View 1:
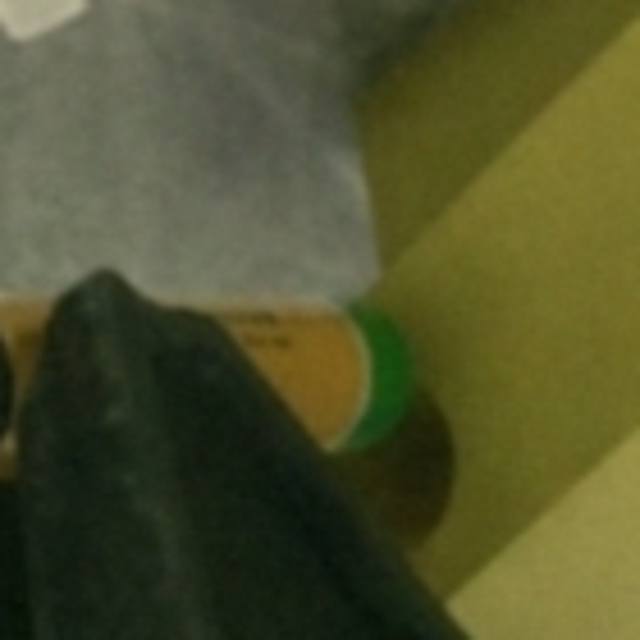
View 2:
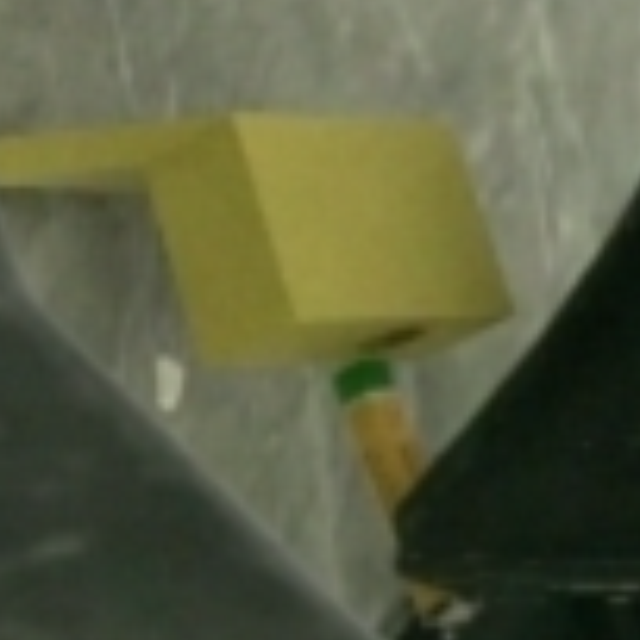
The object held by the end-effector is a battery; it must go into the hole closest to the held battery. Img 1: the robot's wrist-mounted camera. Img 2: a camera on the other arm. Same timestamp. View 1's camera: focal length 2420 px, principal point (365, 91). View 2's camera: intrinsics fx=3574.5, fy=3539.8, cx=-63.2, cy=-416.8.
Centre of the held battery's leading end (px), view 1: (359, 372)
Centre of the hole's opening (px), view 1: (378, 466)
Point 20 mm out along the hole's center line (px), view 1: (174, 459)
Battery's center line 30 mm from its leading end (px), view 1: (88, 383)
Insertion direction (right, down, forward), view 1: [0.64, 0.14, 0.76]
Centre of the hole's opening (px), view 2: (388, 340)
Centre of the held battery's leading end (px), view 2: (356, 365)
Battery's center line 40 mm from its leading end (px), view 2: (445, 591)
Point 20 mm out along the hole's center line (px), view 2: (426, 457)
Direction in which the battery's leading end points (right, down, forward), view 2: [-0.28, -0.77, 0.57]
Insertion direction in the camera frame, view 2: [-0.25, -0.86, 0.44]
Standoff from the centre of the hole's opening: 2.4 mm
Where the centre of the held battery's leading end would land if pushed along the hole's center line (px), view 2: (352, 351)
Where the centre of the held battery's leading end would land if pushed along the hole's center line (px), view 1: (381, 373)

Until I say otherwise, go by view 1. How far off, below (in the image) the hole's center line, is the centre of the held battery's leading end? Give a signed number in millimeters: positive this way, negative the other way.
-6.3

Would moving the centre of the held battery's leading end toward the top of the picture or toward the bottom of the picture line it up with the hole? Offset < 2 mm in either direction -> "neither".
Down

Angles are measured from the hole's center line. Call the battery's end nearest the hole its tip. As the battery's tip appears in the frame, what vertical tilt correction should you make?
Tip tilted down

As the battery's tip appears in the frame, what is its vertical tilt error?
Tip tilted up

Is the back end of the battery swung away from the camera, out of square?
No

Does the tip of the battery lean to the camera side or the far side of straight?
It leans to the far side, by 9°.

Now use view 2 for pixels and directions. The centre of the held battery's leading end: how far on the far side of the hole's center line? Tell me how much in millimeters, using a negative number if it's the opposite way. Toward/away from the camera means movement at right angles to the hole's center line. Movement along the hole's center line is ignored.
0.0
